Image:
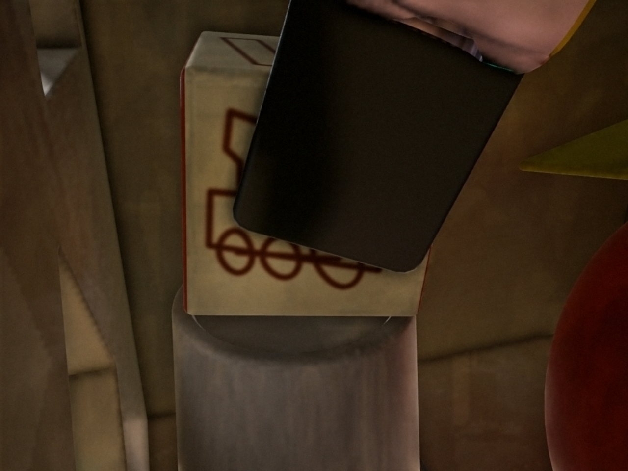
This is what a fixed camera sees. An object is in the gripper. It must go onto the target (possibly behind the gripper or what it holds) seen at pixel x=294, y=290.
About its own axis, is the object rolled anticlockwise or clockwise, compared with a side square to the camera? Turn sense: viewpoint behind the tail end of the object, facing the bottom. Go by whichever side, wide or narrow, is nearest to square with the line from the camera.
Anticlockwise

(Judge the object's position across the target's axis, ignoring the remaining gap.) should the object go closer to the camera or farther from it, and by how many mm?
farther from the camera, 2 mm

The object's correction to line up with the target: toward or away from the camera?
Away

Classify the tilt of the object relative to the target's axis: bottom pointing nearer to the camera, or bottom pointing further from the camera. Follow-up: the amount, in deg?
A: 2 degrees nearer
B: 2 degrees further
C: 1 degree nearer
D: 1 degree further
B

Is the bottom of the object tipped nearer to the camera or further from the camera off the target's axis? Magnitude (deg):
2 degrees further

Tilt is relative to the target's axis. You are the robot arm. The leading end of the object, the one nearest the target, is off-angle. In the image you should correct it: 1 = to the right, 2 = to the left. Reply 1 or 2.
1
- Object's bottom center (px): (295, 262)
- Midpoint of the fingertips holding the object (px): (332, 160)
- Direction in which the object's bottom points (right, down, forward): [-0.09, 0.90, 0.44]
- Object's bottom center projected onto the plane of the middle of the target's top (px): (296, 295)
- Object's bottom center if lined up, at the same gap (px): (293, 257)
